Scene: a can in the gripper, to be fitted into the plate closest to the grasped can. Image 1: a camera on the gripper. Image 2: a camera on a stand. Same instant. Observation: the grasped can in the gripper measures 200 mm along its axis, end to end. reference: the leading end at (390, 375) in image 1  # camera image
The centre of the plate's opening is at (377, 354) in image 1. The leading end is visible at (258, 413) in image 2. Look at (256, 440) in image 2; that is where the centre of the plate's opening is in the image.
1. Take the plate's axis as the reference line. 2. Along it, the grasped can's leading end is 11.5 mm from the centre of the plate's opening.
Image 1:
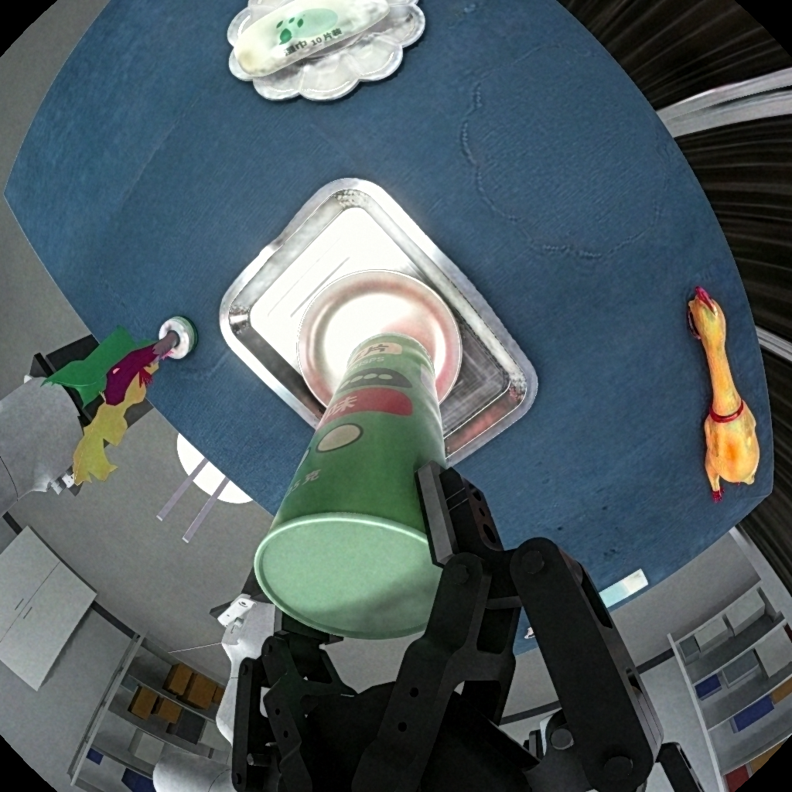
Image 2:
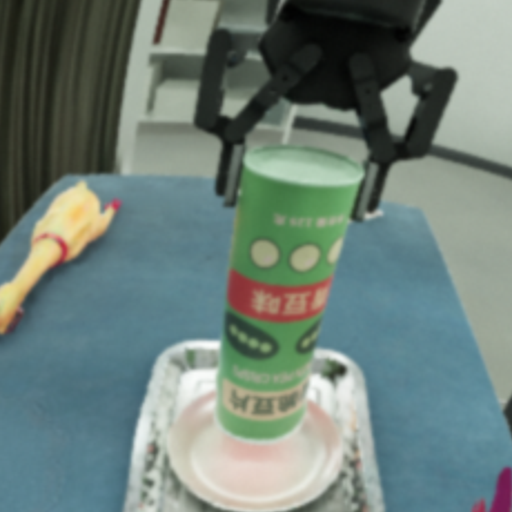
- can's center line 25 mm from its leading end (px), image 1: (388, 387)
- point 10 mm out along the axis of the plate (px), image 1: (375, 358)
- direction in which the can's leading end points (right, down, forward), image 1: [0.04, -0.40, 0.91]
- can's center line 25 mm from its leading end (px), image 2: (261, 388)
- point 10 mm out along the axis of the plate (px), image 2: (257, 431)
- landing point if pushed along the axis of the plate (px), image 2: (257, 424)
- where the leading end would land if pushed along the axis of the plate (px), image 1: (391, 370)
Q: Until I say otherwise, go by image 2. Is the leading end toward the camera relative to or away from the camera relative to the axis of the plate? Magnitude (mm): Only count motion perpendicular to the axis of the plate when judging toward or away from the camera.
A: 18.2 mm away
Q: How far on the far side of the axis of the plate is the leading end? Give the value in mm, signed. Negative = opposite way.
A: +18.2
